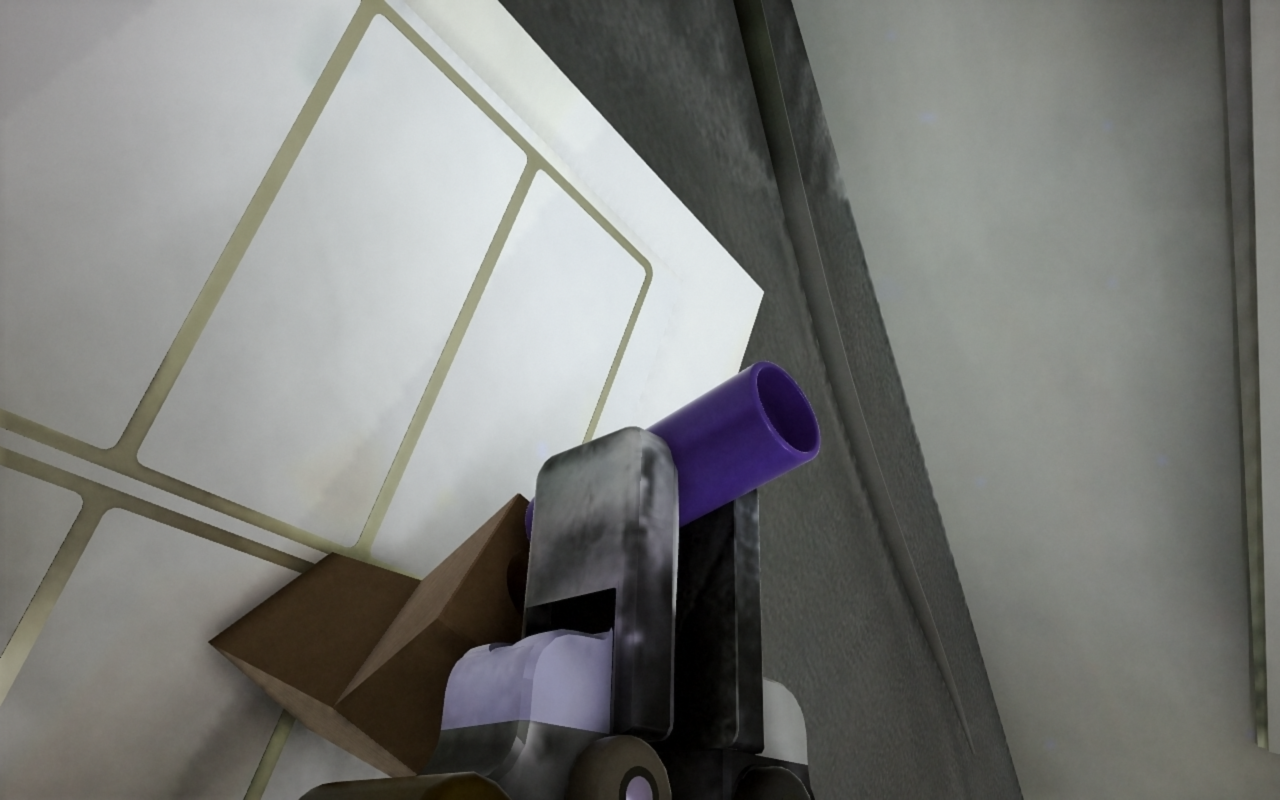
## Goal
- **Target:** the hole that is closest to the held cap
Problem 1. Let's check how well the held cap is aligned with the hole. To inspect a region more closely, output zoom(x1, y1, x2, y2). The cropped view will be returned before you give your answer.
zoom(390, 220, 810, 640)
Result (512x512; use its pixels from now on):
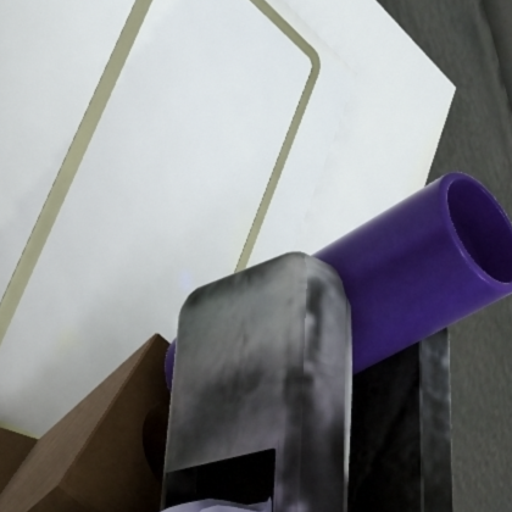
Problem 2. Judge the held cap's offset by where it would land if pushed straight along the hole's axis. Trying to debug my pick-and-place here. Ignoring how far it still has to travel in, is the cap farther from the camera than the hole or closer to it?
Farther
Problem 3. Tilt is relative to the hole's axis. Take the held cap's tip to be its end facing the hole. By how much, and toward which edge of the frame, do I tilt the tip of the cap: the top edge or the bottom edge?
8.1° toward the bottom edge
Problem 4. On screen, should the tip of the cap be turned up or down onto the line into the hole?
down
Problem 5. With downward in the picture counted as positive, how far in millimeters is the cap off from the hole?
-5.8 mm
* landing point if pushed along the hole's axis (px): (190, 398)
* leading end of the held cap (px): (208, 383)
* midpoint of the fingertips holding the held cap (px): (311, 312)
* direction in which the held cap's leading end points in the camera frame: [-0.71, 0.45, 0.54]
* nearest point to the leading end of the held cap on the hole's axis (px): (214, 439)
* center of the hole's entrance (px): (195, 454)
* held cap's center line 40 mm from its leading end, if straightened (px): (429, 199)
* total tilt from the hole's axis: 8.4°
